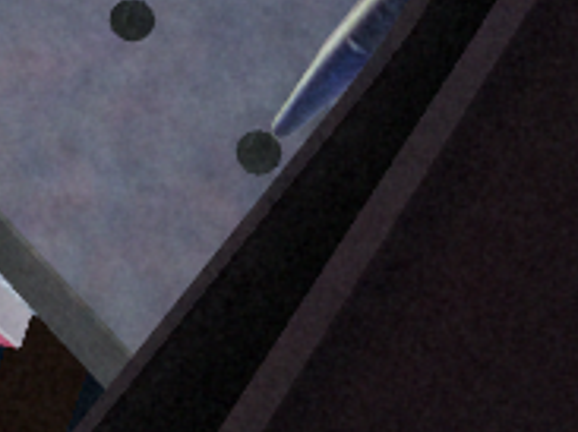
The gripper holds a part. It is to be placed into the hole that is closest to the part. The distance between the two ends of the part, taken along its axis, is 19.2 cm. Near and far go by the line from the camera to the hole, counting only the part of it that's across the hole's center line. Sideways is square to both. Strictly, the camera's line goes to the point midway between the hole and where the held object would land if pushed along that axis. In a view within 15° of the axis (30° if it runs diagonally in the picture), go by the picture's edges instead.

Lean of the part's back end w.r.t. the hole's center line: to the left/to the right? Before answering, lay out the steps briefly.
Leading end at (280, 131)
30 mm back along its center line: (347, 55)
If it were straight, that would be at (330, 49)
The difference has a component of 17.7 px to the right
At about 10.81 px/mm, that's 17.7 / 10.81 = 1.6 mm
Its back end leans asin(1.6 / 30) = 3° that way, so its leading end points to the left
So: Right
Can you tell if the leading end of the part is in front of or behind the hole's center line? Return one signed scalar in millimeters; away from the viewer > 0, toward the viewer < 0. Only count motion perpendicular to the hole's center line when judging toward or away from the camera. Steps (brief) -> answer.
Leading end at (280, 131), hole at (258, 152)
Gap along the axis ≈ 20.1 mm
Pushed straight in, it lands at (252, 176)
Its miss has a component of 23.5 px toward the viewer
Scale that way ≈ 8.65 px/mm
Offset = 23.5 / 8.65 = 2.7 mm
So: -2.7
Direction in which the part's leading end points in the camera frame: [-0.29, 0.38, 0.88]
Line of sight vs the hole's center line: 16°
